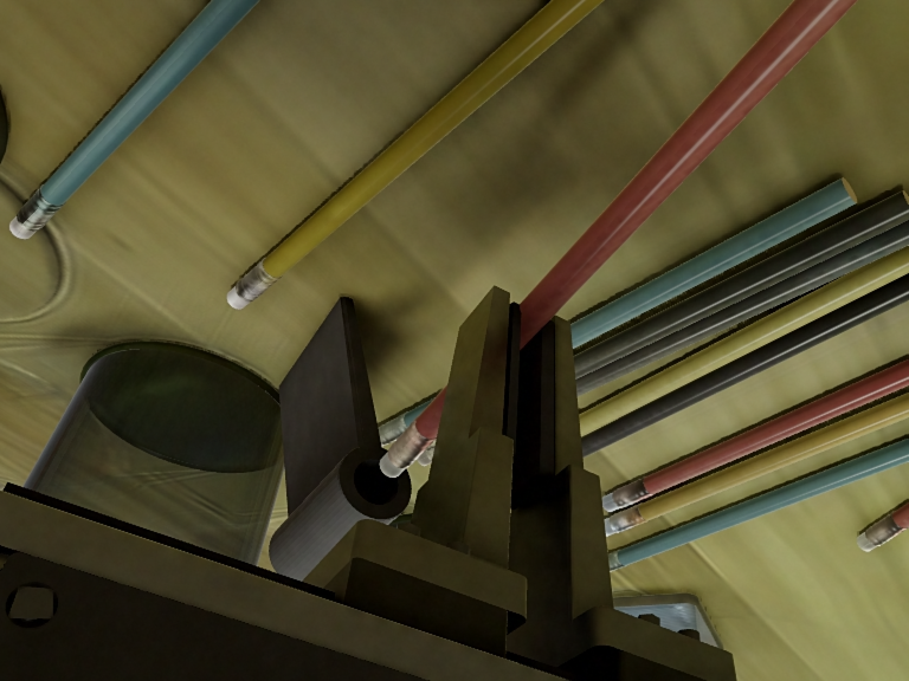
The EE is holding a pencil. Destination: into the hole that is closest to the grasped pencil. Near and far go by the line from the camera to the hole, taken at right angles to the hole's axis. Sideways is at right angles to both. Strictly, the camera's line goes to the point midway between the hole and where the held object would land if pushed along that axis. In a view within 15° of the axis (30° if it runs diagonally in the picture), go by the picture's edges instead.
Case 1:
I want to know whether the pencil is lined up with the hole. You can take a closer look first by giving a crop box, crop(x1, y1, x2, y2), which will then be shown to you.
crop(320, 390, 440, 510)
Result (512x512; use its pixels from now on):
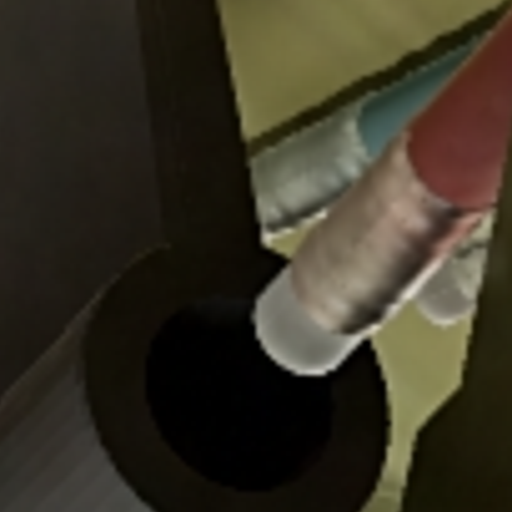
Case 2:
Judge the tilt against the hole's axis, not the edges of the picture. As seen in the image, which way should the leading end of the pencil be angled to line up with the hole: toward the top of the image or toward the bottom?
top
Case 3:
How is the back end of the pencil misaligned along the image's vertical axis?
Tilted up
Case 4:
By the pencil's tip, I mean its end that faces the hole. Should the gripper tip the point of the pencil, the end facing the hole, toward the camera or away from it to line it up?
Away from it
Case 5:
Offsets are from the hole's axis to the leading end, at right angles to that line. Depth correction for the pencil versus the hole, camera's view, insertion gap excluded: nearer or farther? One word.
nearer
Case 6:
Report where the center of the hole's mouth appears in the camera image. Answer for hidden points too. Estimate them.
[240, 392]
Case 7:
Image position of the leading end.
[295, 334]
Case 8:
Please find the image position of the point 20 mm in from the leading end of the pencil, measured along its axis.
[436, 180]
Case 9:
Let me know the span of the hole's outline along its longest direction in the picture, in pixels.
206 px
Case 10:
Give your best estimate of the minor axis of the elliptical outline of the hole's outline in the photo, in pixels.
173 px
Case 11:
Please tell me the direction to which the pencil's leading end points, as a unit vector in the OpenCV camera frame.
[-0.49, 0.57, 0.66]
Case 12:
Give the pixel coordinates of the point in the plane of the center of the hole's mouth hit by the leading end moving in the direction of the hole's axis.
[277, 350]
